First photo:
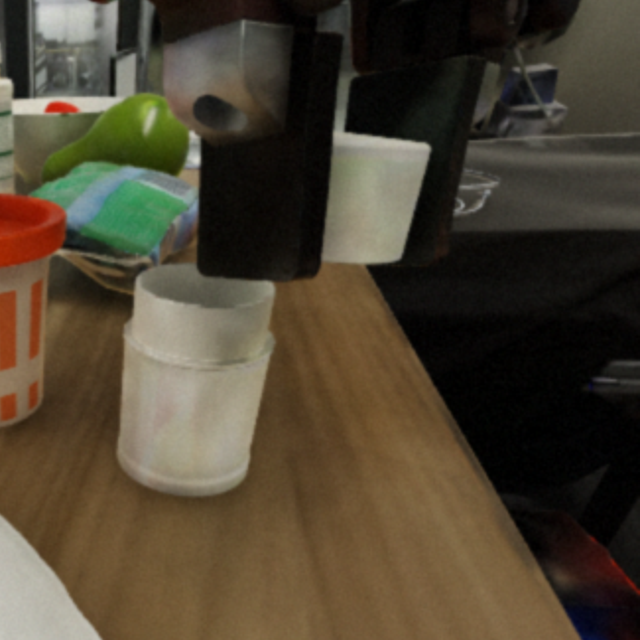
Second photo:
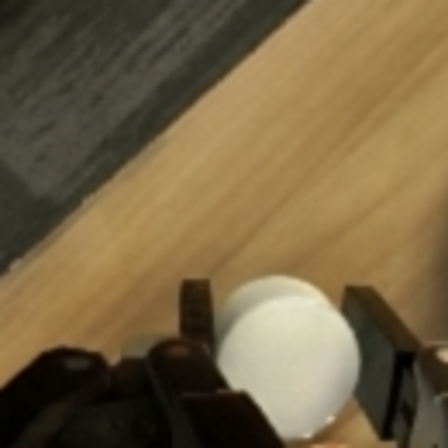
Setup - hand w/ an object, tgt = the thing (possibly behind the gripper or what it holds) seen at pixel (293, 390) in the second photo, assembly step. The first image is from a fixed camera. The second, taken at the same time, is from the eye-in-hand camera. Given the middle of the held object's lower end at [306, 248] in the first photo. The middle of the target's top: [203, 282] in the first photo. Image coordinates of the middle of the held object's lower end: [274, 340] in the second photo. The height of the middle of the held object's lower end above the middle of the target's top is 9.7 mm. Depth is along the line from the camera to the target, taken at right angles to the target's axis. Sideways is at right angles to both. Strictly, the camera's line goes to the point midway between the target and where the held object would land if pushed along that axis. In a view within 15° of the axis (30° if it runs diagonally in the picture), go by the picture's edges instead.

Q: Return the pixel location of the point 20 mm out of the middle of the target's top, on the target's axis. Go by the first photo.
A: [215, 187]

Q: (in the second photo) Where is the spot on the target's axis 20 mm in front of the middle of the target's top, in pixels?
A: [319, 418]

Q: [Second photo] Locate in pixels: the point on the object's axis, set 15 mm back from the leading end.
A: [285, 361]

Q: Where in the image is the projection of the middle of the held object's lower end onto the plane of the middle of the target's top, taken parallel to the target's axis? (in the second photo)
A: [264, 330]

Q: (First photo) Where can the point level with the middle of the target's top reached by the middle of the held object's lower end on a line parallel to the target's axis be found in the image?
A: [296, 295]

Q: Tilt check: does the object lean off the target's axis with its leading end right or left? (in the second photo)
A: Right

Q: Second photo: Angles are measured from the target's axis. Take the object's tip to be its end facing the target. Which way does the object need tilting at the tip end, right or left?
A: Left

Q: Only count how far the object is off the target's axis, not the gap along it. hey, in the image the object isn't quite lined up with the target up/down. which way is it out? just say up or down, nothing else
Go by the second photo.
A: up

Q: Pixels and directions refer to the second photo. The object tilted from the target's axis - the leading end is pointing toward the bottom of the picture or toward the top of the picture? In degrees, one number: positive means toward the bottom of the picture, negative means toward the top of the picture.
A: -3

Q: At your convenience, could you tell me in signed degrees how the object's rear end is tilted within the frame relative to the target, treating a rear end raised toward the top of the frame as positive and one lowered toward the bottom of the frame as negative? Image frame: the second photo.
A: -3°

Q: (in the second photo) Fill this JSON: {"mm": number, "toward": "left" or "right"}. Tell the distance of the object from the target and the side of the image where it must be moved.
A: {"mm": 8.7, "toward": "right"}

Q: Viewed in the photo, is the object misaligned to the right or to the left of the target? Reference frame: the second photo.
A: Left
